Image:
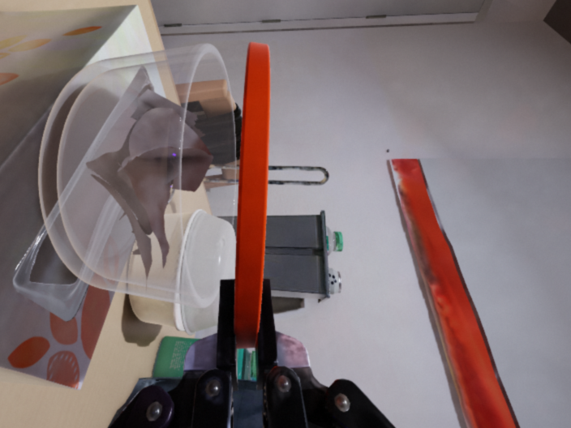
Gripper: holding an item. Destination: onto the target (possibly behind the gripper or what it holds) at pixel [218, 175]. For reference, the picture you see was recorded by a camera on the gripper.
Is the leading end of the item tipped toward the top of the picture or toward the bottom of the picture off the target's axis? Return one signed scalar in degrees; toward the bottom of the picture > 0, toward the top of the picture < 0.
-1
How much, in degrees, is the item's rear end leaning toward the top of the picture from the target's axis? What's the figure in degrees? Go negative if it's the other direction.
-1
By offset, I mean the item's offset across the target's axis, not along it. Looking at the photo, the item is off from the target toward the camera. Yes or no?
Yes
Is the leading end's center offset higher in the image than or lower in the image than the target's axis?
Lower
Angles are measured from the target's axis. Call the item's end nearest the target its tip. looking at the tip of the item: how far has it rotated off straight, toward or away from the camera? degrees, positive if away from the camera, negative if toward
-5°
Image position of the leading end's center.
(243, 191)
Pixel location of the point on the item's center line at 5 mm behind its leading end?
(252, 191)
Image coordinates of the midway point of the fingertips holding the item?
(244, 291)
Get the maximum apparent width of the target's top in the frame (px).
265
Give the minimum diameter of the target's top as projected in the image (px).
57
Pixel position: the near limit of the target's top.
(178, 170)
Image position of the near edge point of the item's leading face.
(237, 197)
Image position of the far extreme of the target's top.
(236, 178)
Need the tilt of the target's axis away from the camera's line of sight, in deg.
79
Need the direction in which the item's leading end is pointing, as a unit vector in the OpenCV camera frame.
[-1.00, -0.04, 0.01]
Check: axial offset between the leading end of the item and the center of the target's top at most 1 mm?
No
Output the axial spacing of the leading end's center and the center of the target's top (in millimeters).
16.9
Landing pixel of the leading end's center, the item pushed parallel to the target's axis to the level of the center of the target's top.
(214, 190)
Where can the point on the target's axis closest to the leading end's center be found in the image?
(246, 176)
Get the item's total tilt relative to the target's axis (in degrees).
6
